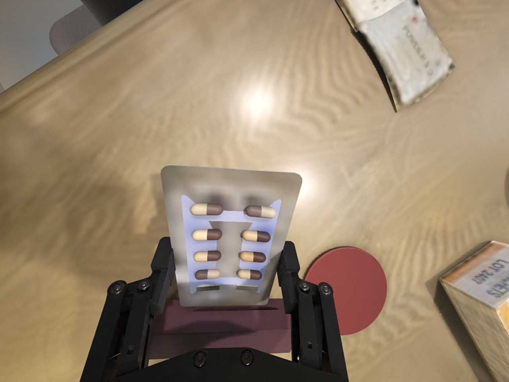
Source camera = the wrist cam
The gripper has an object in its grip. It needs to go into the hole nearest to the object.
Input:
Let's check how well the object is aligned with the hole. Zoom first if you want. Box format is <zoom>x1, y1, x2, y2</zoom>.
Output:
<zoom>80, 90, 350, 360</zoom>
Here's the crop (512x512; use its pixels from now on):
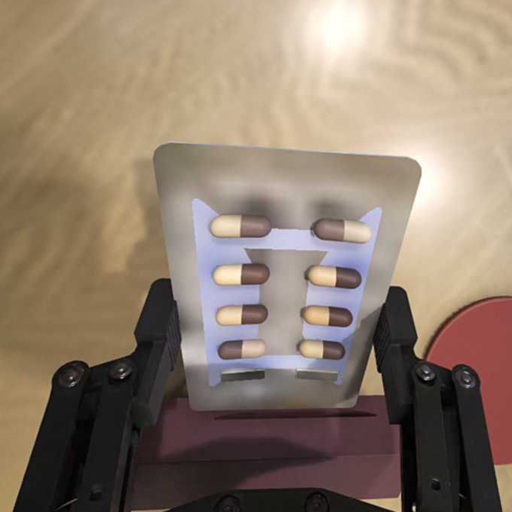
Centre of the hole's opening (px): (297, 414)
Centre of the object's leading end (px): (274, 409)
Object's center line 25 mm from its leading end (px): (277, 370)
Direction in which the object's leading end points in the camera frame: [-0.12, 0.82, 0.56]
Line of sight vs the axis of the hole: 30°
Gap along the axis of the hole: 0.0031 m
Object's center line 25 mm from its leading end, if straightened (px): (278, 366)

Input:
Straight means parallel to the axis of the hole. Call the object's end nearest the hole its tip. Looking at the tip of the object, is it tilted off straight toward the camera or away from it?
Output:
Away

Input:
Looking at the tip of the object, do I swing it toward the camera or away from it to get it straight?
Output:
Toward

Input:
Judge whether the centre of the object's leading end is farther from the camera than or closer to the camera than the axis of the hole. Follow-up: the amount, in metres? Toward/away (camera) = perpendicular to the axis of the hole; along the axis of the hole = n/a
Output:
0.0004 m closer
